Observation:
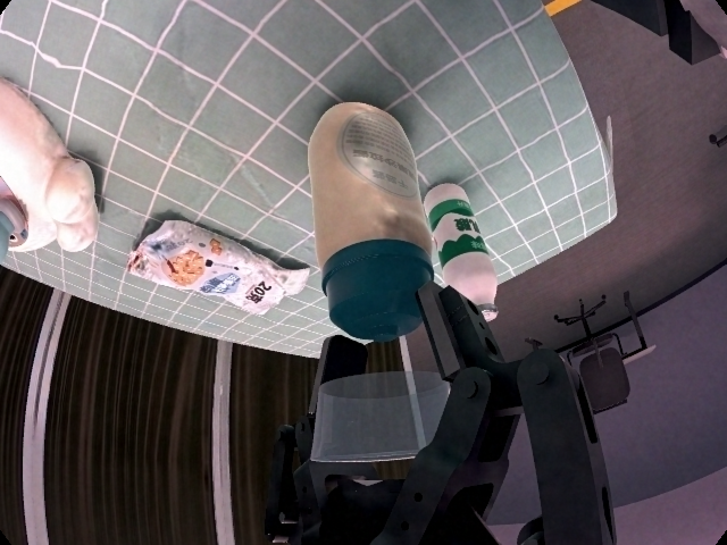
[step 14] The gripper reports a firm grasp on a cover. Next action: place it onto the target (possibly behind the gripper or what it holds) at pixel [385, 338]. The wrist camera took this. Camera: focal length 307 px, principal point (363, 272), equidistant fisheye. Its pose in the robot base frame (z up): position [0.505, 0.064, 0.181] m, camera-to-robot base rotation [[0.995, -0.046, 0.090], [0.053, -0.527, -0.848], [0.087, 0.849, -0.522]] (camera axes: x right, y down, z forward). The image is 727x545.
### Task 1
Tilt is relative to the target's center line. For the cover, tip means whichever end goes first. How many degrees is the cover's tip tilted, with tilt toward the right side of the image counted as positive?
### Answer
2°

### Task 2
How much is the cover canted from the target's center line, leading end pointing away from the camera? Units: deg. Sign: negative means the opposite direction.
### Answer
2

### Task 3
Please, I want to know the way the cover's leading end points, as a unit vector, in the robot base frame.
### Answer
[0.04, -0.03, -1.00]

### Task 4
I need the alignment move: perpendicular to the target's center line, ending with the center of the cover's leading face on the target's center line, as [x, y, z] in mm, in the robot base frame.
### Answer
[2.7, 0.1, 0.0]

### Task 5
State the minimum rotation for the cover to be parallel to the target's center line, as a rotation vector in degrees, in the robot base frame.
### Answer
[2, 2, 0]

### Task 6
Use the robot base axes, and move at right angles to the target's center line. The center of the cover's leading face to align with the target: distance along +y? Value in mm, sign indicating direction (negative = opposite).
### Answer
0.1

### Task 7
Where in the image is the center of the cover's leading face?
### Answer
(383, 387)

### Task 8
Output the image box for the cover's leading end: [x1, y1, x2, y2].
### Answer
[318, 370, 448, 398]

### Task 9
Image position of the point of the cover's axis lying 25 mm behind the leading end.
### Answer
(388, 453)

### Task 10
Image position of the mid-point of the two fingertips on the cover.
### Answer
(387, 319)

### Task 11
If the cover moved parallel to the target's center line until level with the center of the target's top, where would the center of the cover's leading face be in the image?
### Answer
(378, 338)

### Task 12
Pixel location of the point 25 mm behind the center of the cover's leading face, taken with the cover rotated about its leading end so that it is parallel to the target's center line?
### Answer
(391, 453)

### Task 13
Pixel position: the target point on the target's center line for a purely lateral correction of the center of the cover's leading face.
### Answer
(391, 386)

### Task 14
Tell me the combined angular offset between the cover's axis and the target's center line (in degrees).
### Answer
3°
